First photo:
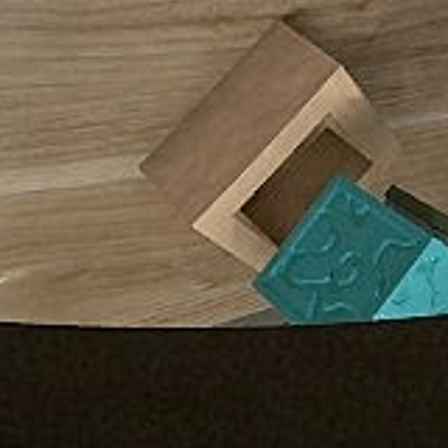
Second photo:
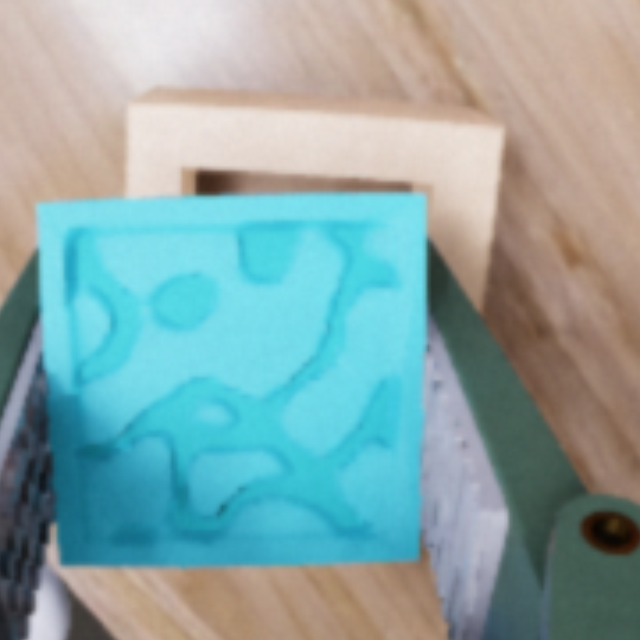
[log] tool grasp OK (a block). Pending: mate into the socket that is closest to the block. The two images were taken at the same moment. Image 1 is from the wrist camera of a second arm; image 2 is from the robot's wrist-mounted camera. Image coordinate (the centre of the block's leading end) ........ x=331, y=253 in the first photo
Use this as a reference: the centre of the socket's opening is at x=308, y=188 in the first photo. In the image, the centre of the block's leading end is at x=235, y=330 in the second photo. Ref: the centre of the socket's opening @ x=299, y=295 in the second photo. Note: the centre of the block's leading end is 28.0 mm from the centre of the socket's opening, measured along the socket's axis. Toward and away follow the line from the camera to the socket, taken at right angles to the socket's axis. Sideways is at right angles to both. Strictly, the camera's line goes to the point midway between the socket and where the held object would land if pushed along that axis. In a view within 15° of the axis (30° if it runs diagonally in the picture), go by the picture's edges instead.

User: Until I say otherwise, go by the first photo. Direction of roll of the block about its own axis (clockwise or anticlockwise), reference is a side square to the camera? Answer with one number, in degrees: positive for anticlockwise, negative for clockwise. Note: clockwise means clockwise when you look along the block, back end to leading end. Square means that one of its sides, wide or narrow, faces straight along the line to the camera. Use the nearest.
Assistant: 3.8
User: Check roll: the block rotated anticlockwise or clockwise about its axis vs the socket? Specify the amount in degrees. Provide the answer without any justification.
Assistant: 4.3° anticlockwise
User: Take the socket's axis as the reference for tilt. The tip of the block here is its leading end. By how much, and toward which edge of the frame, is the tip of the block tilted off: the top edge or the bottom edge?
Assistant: 3.2° toward the bottom edge
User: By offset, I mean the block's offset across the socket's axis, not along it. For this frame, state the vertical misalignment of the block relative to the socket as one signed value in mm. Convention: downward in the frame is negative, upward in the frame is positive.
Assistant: -12 mm
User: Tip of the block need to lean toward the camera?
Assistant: Yes
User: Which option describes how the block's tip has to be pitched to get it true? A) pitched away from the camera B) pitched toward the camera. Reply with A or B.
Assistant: B
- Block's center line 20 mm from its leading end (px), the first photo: x=365, y=279
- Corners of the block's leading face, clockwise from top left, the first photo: x=337, y=172, x=404, y=222, x=326, y=324, x=250, y=284
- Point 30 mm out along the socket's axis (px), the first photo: x=359, y=233
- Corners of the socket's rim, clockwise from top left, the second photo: x=181, y=167, x=433, y=184, x=406, y=413, x=175, y=397
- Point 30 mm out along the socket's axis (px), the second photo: x=299, y=347
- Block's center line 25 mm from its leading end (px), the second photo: x=235, y=354
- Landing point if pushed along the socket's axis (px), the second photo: x=243, y=284
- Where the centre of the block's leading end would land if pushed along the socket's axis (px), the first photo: x=285, y=210
